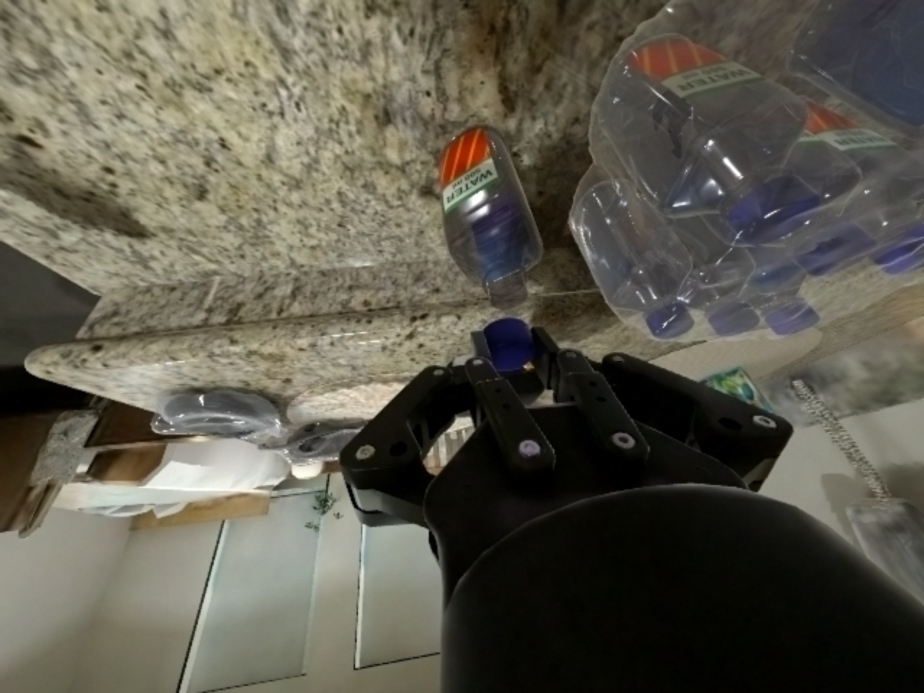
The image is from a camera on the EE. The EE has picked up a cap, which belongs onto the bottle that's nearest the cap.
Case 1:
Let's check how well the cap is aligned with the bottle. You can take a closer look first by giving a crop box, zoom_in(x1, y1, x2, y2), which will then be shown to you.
zoom_in(440, 220, 590, 370)
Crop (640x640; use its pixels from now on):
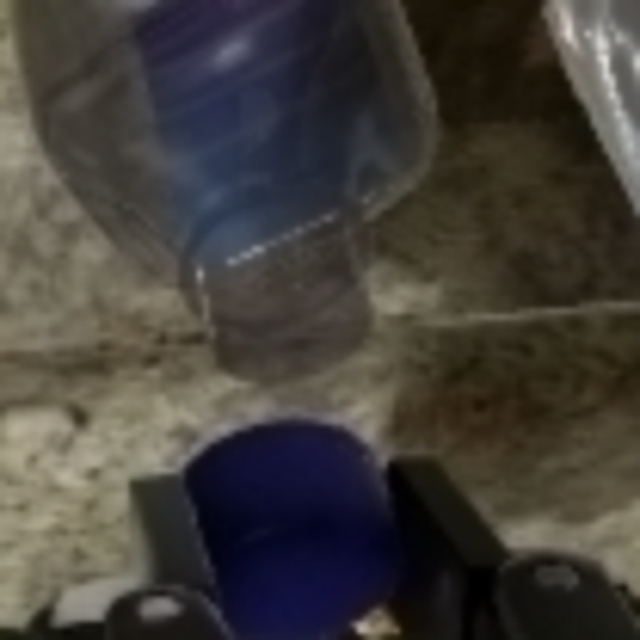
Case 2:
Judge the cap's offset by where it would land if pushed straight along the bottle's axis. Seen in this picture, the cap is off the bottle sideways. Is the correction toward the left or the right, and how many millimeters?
Toward the right, 8 mm
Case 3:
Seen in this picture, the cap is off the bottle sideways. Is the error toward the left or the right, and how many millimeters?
Toward the left, 8 mm
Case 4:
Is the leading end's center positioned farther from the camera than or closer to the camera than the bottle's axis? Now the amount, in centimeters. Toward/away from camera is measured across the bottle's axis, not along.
0.0 cm
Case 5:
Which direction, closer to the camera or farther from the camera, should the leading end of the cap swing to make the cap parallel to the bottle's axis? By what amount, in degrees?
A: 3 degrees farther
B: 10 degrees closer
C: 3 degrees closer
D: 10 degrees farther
B
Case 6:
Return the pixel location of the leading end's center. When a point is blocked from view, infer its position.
[274, 492]
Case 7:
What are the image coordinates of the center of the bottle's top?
[292, 334]
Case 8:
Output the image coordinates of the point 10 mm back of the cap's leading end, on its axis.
[286, 546]
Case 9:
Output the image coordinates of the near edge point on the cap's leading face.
[255, 421]
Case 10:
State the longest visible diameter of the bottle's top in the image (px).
168
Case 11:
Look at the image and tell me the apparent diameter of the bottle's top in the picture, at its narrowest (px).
101
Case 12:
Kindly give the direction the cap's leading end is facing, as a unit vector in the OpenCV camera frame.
[-0.07, -0.77, 0.63]
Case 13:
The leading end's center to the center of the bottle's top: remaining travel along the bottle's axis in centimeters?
2.7 cm
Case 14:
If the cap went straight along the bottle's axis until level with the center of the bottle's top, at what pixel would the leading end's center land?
[241, 349]
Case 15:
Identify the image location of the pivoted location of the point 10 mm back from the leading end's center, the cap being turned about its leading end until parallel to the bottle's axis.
[288, 552]
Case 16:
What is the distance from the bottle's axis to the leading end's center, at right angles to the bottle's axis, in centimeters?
0.8
